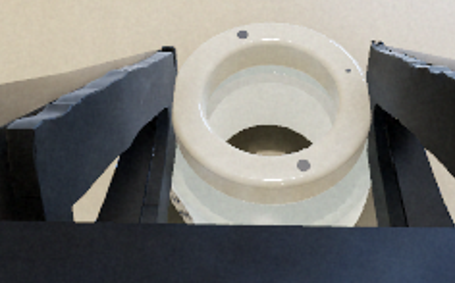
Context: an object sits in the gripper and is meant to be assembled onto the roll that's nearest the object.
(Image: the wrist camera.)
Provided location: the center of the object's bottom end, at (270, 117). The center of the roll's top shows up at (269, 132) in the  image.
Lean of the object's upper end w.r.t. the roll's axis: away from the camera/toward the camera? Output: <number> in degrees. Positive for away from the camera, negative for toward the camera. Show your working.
If it were straight, the object would be seen about 33° from end-on
It's seen about 33° from end-on
Its upper end leans 33 - 33 = 0°
Final answer: 0
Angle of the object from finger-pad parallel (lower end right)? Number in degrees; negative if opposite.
0
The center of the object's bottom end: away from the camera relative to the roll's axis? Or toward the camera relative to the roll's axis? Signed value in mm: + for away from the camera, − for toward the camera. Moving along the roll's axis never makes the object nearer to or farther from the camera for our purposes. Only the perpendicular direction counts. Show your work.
Lower end at (270, 117), roll at (269, 132)
Gap along the axis ≈ 2.8 mm
Pushed straight on, it lands at (269, 125)
Its miss has a component of 7.4 px away from the camera
Scale that way ≈ 4.15 px/mm
Offset = 7.4 / 4.15 = 1.8 mm
Final answer: 1.8
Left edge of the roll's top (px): (164, 128)
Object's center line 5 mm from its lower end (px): (270, 103)
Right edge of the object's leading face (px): (367, 120)
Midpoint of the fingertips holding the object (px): (269, 75)
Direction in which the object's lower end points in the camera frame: [0.05, 0.63, 0.78]
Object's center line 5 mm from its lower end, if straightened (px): (270, 103)
